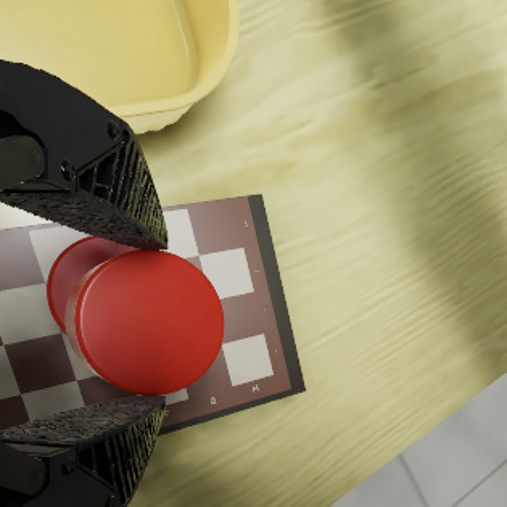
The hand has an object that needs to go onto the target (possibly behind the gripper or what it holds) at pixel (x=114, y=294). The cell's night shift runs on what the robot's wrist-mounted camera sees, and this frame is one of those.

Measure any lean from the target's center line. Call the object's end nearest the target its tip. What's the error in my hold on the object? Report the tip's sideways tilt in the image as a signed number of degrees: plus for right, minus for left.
-8°
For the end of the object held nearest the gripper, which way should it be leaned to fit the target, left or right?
left
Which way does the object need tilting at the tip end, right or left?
Right
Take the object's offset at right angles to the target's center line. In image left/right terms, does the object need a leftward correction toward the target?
Yes
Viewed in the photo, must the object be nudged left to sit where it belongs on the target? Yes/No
Yes
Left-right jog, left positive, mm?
7 mm
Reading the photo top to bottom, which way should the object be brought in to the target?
Toward the top
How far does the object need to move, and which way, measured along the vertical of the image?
12 mm toward the top
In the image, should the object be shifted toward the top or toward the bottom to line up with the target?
Toward the top
